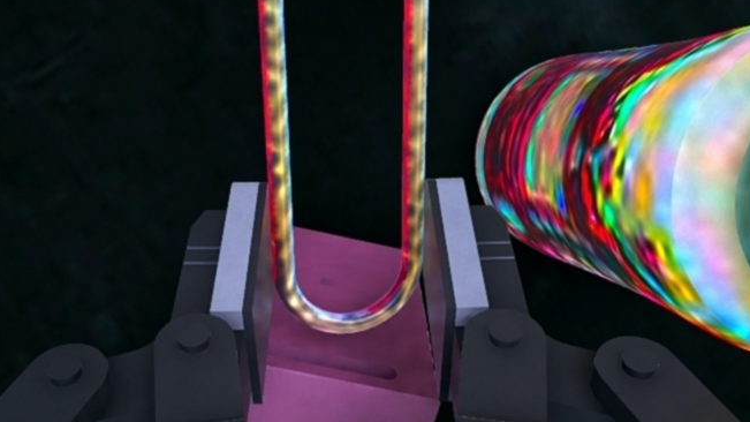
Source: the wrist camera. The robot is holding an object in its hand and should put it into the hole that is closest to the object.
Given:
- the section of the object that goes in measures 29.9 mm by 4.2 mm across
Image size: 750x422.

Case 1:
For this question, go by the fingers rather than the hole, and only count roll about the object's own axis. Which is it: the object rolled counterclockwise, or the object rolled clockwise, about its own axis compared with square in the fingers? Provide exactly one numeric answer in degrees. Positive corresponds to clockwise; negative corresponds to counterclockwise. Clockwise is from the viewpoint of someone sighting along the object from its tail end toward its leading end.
-13
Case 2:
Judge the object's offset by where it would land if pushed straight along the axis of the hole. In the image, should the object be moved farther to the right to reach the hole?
No
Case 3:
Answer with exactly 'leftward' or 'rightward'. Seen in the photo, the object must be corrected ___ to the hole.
leftward
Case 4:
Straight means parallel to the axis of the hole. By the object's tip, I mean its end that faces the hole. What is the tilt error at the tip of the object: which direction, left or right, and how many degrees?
Right, 16°
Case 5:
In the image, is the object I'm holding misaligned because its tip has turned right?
Yes
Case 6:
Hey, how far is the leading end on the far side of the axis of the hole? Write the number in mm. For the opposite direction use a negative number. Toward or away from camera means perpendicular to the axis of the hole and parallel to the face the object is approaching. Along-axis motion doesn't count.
-3
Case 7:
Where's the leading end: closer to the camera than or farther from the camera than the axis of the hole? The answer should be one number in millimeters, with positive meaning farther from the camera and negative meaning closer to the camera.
-3
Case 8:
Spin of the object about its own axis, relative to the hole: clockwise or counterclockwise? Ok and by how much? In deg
13 degrees counterclockwise
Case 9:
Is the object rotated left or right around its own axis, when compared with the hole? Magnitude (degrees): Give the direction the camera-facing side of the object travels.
13 degrees right
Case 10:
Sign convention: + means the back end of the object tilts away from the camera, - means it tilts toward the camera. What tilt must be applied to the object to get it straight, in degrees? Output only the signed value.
+3
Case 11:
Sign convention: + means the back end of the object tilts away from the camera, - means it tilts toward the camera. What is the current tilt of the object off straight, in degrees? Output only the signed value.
-3
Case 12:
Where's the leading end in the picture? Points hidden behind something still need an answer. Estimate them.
(352, 331)
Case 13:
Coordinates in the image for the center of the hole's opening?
(324, 359)
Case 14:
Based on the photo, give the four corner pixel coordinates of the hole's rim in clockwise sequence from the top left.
(252, 338), (396, 367), (397, 381), (250, 351)
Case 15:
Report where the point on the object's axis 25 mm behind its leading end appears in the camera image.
(346, 217)
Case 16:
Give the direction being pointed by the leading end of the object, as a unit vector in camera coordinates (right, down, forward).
[0.05, 0.91, 0.41]
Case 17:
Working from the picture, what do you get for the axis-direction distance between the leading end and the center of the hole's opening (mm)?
10
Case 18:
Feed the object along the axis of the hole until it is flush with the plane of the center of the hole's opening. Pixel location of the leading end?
(341, 371)
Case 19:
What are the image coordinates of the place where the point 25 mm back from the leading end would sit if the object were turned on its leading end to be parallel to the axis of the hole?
(382, 219)
